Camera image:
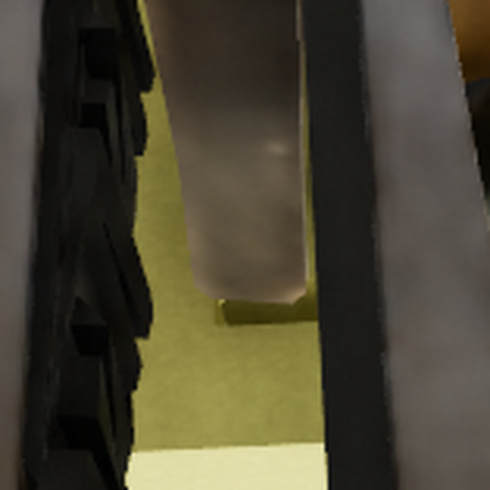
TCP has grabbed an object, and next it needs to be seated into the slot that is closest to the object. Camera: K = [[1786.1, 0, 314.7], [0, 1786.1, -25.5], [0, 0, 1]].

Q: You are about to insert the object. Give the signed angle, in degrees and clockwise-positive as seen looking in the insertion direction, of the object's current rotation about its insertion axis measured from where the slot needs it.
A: +7°
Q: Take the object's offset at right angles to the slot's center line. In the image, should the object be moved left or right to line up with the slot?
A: Right
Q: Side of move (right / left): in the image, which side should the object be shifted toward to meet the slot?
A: Right
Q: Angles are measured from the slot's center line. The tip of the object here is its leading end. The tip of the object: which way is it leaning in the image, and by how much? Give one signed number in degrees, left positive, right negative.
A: 4°
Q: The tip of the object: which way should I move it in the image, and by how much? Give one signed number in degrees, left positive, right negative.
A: -4°
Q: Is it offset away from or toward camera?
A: Away
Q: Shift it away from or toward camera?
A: Toward
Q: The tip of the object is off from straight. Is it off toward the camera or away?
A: toward
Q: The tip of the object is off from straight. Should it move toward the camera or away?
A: away
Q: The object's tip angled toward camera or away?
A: toward
